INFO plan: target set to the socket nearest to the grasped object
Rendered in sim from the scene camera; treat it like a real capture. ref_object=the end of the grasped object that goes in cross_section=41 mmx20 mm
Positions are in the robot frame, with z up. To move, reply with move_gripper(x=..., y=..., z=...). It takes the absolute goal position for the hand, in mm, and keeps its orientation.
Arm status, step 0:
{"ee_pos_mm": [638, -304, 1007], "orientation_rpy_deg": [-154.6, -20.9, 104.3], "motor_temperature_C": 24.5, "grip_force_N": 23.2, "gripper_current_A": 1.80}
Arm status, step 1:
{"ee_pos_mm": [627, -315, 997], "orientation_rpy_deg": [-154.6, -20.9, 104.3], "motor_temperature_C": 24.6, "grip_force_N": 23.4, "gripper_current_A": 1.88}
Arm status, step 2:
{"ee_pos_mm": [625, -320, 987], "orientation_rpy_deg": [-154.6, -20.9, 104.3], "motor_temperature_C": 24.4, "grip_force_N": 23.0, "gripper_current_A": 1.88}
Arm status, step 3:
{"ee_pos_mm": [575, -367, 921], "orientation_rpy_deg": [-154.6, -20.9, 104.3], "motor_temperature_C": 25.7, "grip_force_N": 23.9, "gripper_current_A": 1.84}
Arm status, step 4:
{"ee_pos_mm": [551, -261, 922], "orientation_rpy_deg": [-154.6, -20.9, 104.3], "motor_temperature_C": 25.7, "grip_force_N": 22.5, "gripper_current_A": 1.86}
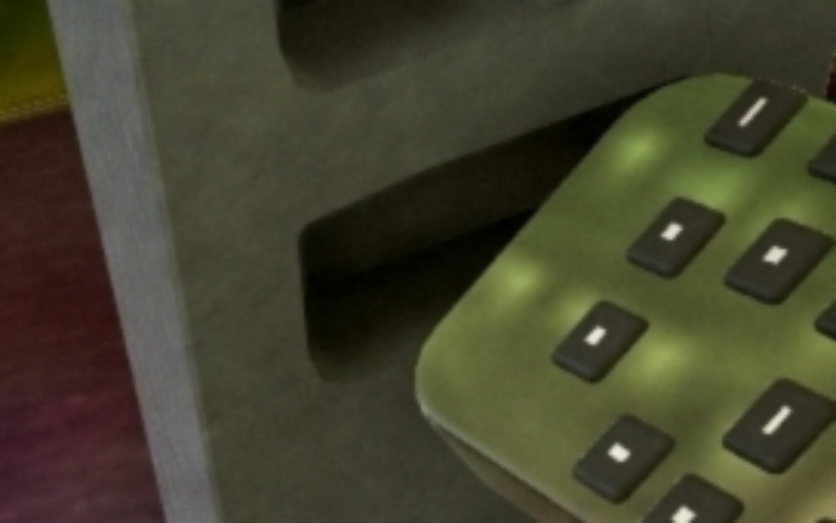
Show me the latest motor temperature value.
25.7 C
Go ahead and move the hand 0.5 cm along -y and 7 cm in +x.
move_gripper(x=621, y=-266, z=922)
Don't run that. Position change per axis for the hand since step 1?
[-76, 54, -75]
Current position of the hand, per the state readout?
[551, -261, 922]
